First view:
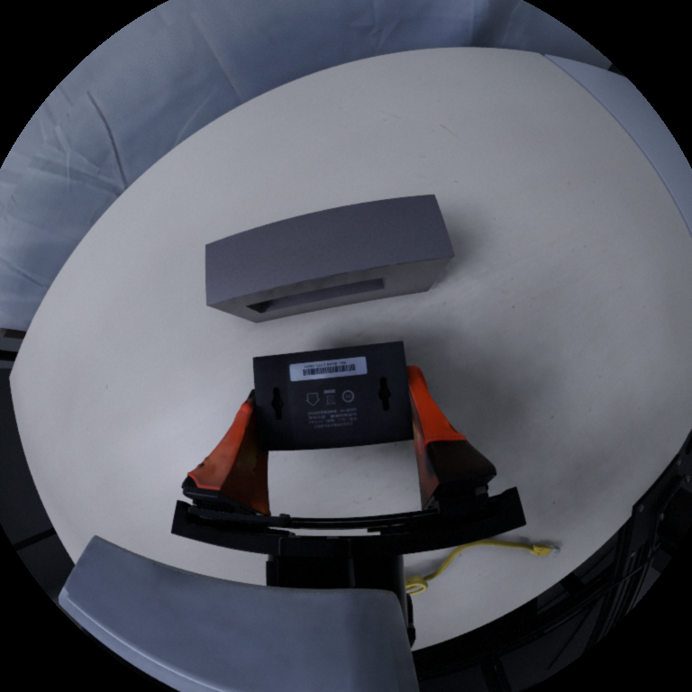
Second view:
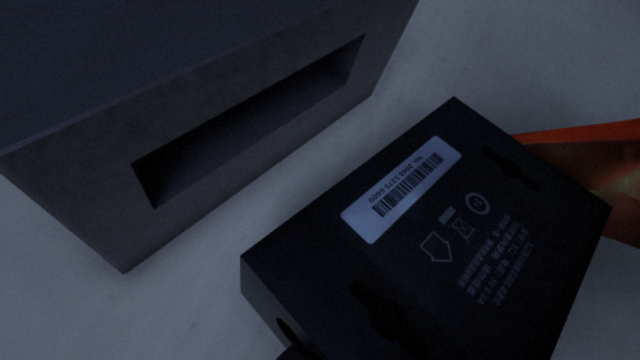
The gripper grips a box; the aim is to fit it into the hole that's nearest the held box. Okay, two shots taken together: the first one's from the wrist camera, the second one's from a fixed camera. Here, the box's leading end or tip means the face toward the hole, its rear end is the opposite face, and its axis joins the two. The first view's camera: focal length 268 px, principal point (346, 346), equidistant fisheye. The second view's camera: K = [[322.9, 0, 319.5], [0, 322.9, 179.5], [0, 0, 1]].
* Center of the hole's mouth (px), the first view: (316, 296)
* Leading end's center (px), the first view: (328, 352)
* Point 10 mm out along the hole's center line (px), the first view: (319, 312)
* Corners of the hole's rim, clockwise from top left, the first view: (245, 306), (386, 277), (384, 288), (260, 313)
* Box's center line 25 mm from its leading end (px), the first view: (332, 396)
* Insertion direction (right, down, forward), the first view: [-0.16, -0.98, 0.08]
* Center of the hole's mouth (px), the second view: (271, 111)
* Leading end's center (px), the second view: (361, 180)
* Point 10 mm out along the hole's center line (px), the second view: (294, 133)
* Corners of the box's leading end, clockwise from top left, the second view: (239, 255), (453, 95), (421, 143), (240, 292)
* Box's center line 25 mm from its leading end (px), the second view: (433, 245)
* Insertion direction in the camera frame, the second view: [-0.71, -0.67, 0.20]
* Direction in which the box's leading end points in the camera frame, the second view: [-0.69, -0.65, 0.31]
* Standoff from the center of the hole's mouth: 34 mm
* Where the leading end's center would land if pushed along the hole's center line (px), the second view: (277, 103)
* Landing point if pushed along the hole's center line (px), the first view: (319, 294)
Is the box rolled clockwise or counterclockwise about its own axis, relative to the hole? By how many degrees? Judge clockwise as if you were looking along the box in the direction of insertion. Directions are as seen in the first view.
3 degrees clockwise
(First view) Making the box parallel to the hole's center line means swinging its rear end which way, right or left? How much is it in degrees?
4 degrees right
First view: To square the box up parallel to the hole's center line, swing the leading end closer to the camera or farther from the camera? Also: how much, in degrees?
5 degrees closer
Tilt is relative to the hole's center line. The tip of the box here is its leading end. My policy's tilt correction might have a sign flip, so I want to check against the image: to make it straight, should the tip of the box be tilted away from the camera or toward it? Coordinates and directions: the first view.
The tip should be tilted toward the camera.
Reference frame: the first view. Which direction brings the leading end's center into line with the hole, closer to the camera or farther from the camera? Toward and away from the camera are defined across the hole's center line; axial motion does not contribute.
Farther
